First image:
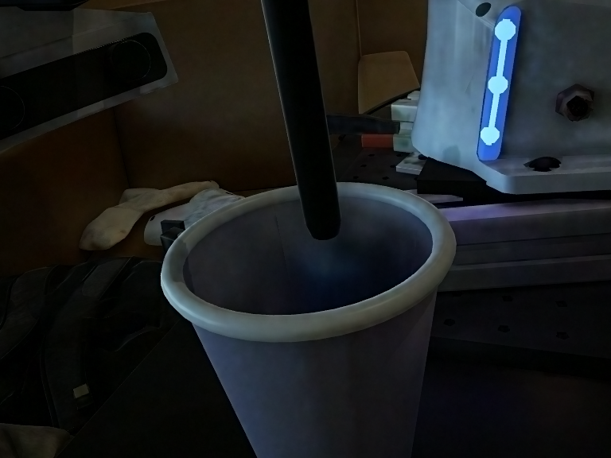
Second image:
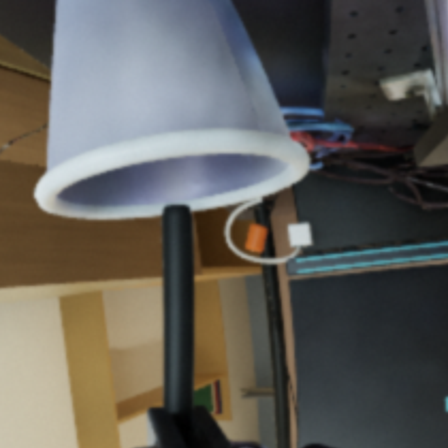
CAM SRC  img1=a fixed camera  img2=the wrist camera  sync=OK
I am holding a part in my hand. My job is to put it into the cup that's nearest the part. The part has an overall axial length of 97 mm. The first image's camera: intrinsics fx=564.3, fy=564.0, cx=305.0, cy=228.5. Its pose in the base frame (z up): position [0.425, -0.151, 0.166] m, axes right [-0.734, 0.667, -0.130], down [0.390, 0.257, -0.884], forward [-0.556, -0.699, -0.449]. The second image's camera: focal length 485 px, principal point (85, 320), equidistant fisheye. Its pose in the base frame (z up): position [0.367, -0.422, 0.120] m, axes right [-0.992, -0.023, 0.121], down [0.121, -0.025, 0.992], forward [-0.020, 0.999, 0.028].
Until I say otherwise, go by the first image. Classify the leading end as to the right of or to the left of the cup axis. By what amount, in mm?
6 mm right
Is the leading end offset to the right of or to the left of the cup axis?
Right
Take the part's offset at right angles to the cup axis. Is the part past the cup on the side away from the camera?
No
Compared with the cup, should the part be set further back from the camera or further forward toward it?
Further back
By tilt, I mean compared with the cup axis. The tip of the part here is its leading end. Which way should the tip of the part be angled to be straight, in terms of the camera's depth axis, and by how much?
Toward the camera, 6°
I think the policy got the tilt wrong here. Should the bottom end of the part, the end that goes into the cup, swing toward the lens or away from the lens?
toward
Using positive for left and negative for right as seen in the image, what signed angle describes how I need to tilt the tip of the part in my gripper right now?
2°
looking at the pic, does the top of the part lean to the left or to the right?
left
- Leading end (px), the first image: (325, 231)
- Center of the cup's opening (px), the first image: (304, 236)
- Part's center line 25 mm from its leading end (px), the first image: (312, 155)
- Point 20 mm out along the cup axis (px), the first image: (295, 175)
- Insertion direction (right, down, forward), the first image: [0.13, 0.88, 0.45]
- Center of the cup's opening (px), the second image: (174, 192)
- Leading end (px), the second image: (176, 206)
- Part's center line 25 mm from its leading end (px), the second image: (178, 280)
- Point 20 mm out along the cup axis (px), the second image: (183, 253)
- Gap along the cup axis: 3 mm
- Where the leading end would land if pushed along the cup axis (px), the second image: (175, 197)
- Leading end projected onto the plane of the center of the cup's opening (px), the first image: (326, 241)
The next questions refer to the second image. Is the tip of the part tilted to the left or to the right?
The tip is tilted to the right.
